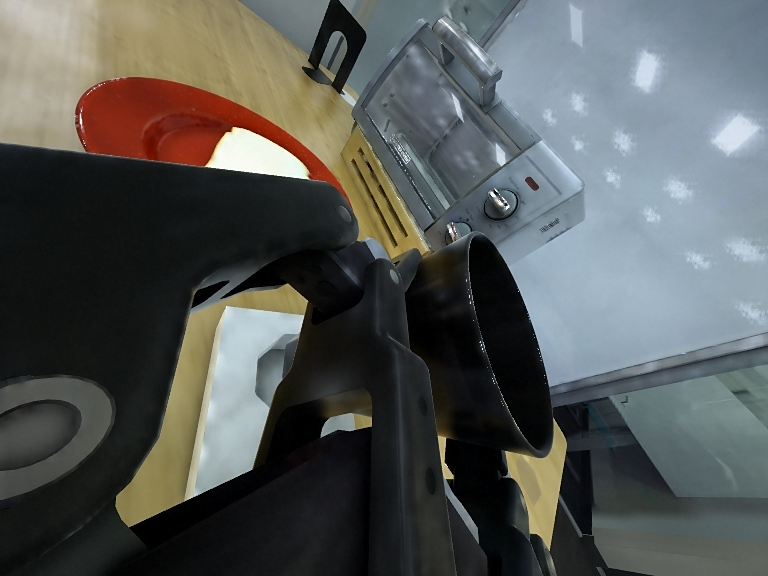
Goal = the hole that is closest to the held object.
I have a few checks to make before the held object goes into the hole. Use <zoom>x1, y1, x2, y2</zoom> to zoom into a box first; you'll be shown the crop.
<zoom>150, 110, 530, 490</zoom>
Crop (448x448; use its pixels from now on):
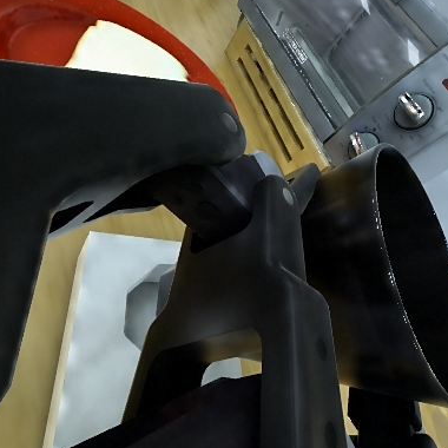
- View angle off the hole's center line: 26°
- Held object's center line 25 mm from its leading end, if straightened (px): (217, 283)
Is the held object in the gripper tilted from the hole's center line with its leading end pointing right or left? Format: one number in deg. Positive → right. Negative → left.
-10
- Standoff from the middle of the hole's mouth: 8.9 mm
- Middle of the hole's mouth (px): (177, 309)
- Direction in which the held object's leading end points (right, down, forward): [-0.74, 0.29, 0.61]
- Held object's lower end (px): (197, 297)
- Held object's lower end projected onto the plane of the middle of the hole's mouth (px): (191, 301)
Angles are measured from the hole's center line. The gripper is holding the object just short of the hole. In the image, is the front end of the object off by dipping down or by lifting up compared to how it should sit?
up
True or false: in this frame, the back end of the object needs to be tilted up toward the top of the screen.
True
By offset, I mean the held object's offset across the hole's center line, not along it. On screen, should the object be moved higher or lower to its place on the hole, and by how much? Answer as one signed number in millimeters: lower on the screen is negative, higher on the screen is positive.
-6.2 mm
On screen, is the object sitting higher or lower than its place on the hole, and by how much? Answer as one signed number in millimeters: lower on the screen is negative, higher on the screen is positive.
+6.2 mm
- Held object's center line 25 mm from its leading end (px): (222, 292)
